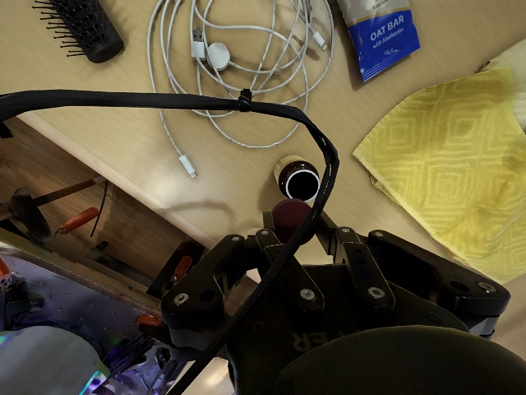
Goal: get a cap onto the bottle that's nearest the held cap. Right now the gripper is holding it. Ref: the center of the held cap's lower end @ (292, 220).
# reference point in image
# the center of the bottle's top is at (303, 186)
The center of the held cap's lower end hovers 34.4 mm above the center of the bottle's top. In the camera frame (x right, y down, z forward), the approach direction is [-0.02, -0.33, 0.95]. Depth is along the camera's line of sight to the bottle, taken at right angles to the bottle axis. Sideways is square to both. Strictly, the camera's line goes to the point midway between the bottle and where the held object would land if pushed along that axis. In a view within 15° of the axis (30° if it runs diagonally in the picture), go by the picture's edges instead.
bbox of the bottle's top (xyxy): [285, 169, 320, 202]
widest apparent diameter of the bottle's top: 35 px
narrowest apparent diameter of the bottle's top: 32 px
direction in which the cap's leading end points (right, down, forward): [-0.03, -0.21, 0.98]
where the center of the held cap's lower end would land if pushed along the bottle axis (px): (286, 206)
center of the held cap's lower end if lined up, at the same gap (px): (311, 197)

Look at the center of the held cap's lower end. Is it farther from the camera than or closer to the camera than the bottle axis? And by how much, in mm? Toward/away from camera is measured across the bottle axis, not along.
farther, 11.2 mm

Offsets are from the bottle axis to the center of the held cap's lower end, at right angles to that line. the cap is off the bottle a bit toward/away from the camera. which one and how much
away, 11.2 mm

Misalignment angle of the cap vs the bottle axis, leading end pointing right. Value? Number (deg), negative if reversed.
-4
